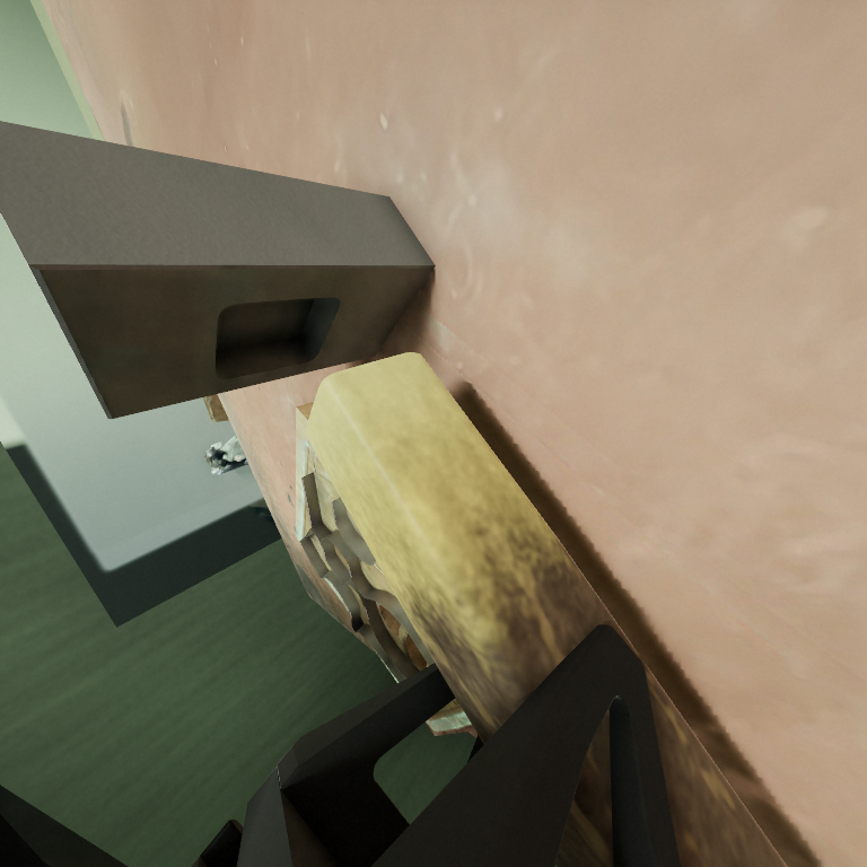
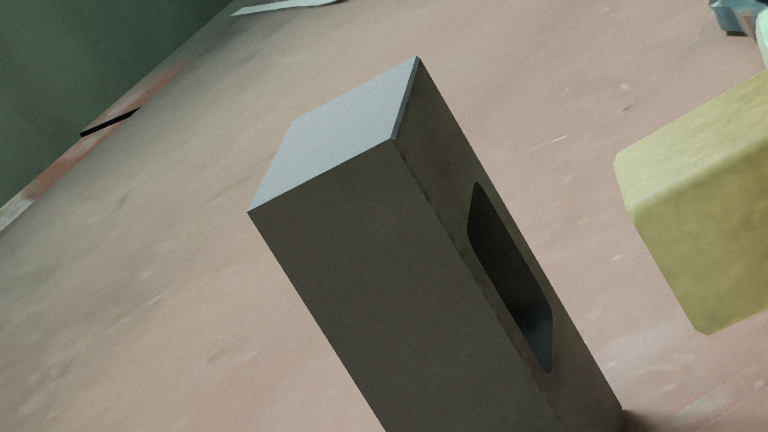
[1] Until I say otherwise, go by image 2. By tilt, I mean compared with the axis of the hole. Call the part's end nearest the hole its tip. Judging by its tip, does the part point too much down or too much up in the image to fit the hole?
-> down
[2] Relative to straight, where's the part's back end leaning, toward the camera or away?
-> It's leaning away from the camera.
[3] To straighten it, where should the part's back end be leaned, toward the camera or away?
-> It should be leaned toward the camera.
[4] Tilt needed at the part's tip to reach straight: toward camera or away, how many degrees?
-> Away, 3°
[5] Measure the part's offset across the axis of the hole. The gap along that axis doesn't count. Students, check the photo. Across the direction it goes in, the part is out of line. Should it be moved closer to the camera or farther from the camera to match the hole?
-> Closer
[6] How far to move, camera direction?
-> 12.0 mm toward the camera.
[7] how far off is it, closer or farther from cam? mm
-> farther, 12.0 mm
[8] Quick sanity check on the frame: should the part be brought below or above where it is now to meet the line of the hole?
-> Above
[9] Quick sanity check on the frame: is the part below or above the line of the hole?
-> Below
